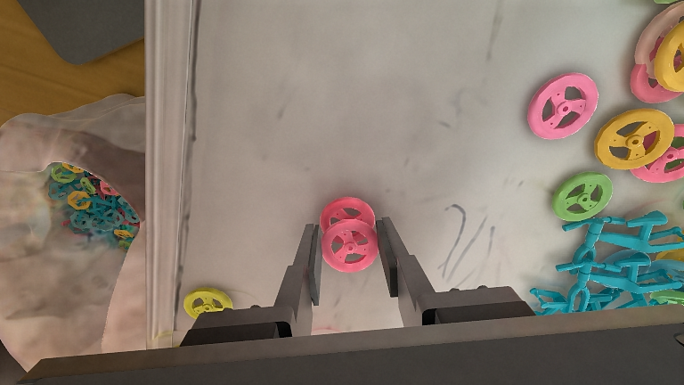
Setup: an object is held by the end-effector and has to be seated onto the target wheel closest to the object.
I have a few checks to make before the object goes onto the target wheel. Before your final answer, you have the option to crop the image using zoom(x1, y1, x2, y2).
zoom(270, 180, 400, 310)
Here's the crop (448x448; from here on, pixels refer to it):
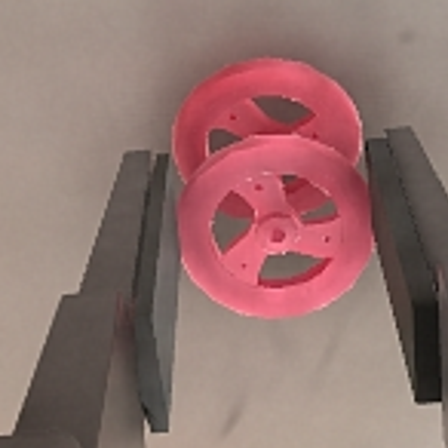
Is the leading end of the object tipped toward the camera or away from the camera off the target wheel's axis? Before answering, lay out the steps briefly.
If it were straight, the object would be seen about 39° from end-on
It's seen about 29° from end-on
Its back end leans 39 - 29 = 10° toward the camera, so its leading end points away from the camera
Answer: Away
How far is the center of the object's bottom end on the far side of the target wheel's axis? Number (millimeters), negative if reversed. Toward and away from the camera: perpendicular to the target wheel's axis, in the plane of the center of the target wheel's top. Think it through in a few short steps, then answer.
Leading end at (275, 219), target wheel at (267, 151)
Gap along the axis ≈ 10.7 mm
Pushed straight on, it lands at (271, 177)
Its miss has a component of 26.1 px away from the camera
Scale that way ≈ 5.08 px/mm
Offset = 26.1 / 5.08 = 5.1 mm
Answer: 5.1
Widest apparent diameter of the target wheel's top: 187 px
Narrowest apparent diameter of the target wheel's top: 153 px
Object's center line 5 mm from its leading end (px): (276, 236)
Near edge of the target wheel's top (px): (261, 71)
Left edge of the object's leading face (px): (176, 227)
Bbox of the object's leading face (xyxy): [177, 130, 373, 303]
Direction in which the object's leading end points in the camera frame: [-0.02, -0.34, 0.94]
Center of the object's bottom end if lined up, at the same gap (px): (270, 192)
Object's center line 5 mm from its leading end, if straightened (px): (276, 240)
